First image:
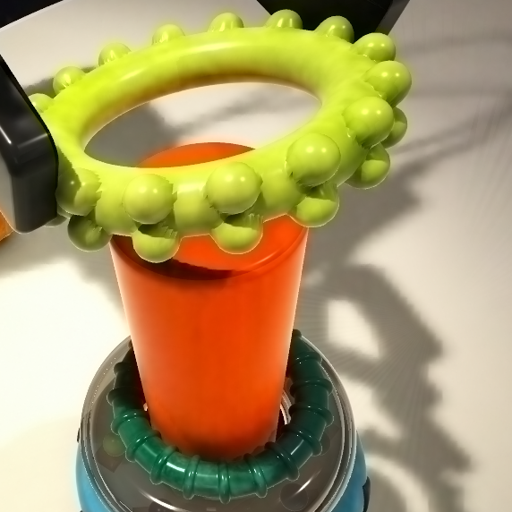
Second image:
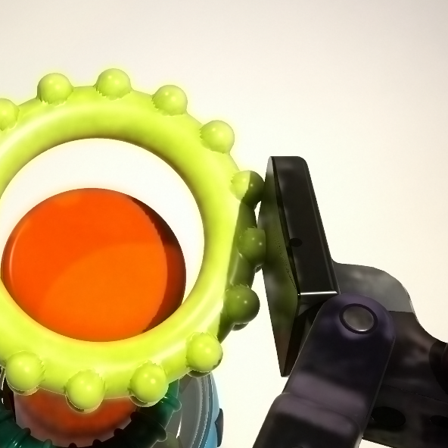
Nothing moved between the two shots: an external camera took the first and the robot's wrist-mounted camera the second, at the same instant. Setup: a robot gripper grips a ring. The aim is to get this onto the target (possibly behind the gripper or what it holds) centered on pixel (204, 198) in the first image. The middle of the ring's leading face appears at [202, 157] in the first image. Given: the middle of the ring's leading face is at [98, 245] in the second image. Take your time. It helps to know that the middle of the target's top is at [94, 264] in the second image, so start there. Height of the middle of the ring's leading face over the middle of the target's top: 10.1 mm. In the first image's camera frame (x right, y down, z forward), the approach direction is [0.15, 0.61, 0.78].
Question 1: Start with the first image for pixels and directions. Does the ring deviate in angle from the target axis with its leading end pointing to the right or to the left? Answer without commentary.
right
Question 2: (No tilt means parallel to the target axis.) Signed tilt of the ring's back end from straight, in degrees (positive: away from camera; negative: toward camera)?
+11°
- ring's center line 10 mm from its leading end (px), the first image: [195, 105]
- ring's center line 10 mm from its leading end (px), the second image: [99, 234]
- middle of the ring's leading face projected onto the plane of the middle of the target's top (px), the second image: [95, 265]
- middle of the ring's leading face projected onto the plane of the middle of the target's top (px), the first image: [204, 198]
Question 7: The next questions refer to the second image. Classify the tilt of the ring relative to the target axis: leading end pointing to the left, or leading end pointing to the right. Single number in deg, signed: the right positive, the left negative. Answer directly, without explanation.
1
